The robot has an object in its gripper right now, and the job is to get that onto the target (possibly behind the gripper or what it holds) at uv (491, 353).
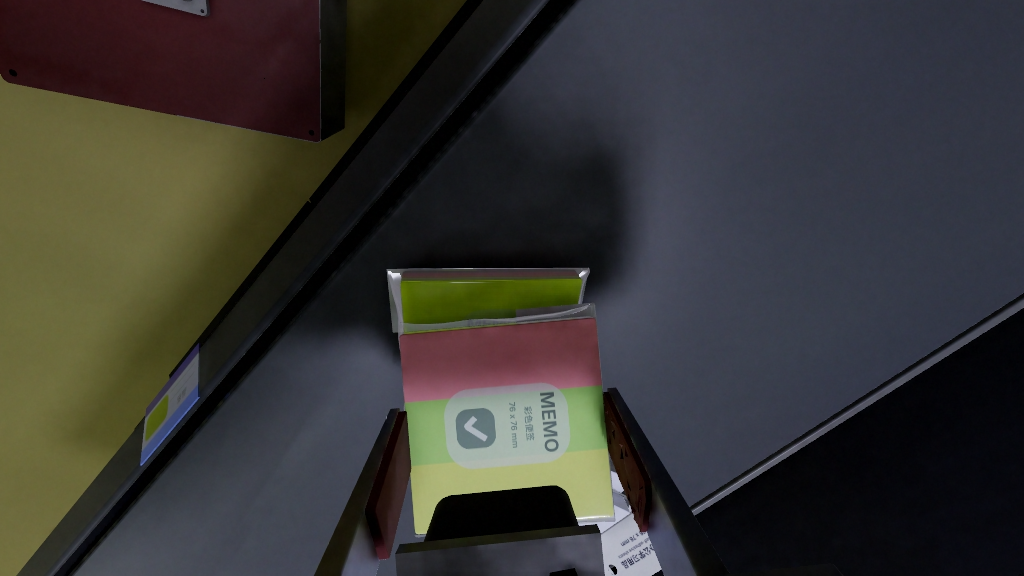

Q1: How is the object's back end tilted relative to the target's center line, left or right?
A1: Left
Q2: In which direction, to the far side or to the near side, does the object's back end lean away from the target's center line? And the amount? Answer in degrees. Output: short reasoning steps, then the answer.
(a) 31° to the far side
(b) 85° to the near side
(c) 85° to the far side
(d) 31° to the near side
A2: If it were straight, the object would be seen about 49° from end-on
It's seen about 18° from end-on
Its back end leans 49 - 18 = 31° to the near side, so its leading end points to the far side
So: d
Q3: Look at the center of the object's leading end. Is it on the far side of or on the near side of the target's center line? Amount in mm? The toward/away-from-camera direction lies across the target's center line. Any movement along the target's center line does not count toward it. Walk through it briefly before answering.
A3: Leading end at x=508, y=418, target at x=491, y=353
Gap along the axis ≈ 30.0 mm
Pushed straight on, it lands at x=498, y=369
Its miss has a component of 17.8 px to the far side
Scale that way ≈ 1.61 px/mm
Offset = 17.8 / 1.61 = 11.1 mm
So: Far side, 11.1 mm
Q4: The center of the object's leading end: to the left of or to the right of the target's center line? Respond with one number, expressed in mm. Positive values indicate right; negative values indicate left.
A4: +1.8
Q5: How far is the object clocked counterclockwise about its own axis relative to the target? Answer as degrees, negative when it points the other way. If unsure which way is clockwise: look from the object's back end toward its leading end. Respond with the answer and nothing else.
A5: +7
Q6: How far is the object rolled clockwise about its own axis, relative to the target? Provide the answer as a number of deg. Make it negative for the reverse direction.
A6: -7
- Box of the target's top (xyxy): [397, 278, 585, 418]
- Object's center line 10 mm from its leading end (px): x=507, y=427
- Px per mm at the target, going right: 2.1
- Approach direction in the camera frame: [-0.17, -0.49, 0.86]
